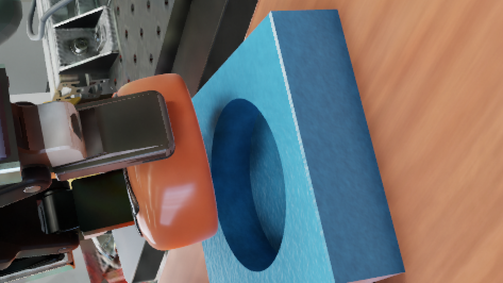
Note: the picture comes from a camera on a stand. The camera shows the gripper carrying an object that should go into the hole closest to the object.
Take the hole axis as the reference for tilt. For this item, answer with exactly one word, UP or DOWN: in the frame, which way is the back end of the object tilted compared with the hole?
DOWN
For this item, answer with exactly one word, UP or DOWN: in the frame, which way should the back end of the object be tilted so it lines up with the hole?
UP
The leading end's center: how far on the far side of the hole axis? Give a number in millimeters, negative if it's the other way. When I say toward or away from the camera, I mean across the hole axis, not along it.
4.6
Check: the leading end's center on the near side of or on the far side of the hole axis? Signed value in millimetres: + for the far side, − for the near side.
4.6
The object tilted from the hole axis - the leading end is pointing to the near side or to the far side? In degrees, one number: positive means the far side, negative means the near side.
-16.1
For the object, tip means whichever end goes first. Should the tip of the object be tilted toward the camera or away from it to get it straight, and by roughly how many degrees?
Away from the camera, 16.1°
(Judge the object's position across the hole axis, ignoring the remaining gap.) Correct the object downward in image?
Yes
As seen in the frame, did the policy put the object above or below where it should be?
Above
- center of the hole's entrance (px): [245, 184]
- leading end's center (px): [198, 153]
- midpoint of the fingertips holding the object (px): [183, 155]
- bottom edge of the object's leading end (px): [217, 234]
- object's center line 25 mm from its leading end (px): [128, 170]
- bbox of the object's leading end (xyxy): [178, 72, 220, 233]
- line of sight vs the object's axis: 84.6 degrees
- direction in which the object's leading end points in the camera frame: [0.96, -0.23, 0.14]
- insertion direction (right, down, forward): [0.91, -0.08, 0.41]
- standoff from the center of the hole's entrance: 14.4 mm
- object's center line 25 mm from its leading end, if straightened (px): [130, 160]
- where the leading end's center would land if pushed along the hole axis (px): [235, 149]
